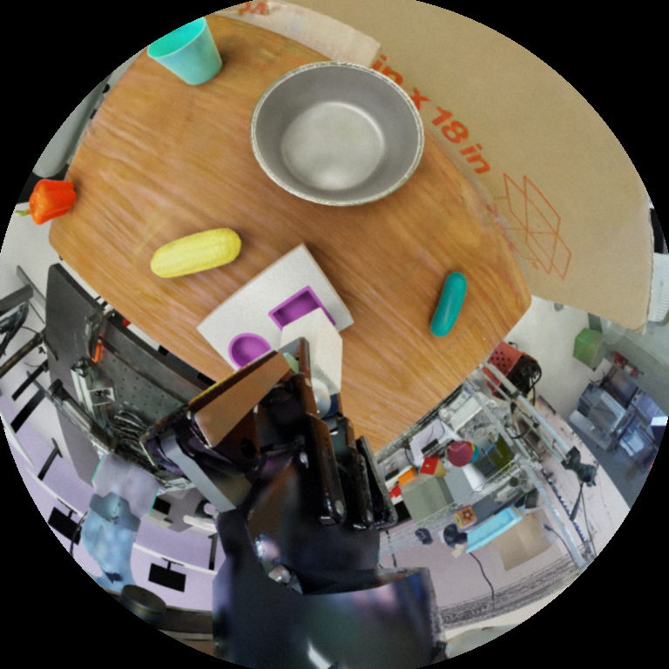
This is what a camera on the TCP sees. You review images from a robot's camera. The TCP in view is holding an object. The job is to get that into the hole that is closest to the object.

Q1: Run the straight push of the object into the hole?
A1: No. Tilt the object's back end 5 deg right and 8 deg towards the camera, pivoting on its leading end. Move the object 8.6 mm left and 5.7 mm towards the camera. Then push it straight in.
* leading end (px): (313, 333)
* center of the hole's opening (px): (302, 318)
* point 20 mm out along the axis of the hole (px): (301, 329)
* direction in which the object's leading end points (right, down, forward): [-0.03, -0.57, 0.82]
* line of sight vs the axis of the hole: 23 deg
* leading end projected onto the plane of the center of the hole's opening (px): (312, 324)
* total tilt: 9 deg
